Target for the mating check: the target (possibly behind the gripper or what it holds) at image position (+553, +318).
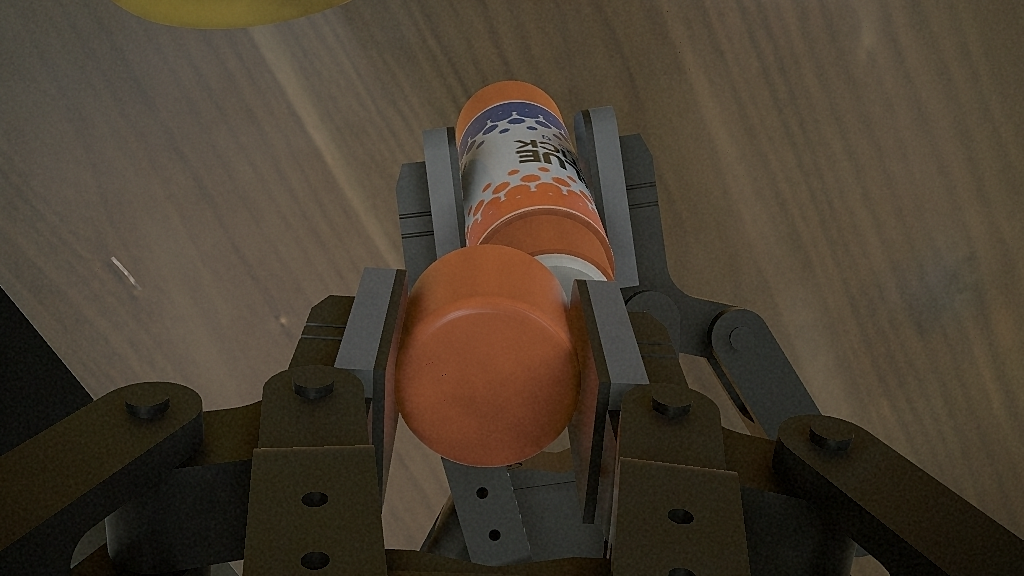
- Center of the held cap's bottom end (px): [487, 322]
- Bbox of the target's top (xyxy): [489, 261, 617, 373]
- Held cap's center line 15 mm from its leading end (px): [487, 360]
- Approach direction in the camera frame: [-0.09, -0.47, 0.88]
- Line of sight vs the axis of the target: 31°
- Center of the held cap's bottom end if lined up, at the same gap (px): [559, 344]
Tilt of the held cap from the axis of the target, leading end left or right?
Right
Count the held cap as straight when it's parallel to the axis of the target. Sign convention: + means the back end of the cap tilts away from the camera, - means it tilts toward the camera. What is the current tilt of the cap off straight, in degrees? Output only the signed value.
-8
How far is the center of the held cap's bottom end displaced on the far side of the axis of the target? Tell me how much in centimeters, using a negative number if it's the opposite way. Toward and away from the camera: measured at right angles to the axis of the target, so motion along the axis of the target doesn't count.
-0.68
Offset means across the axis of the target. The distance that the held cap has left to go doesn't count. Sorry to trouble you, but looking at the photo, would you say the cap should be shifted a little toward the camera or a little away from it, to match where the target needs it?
away
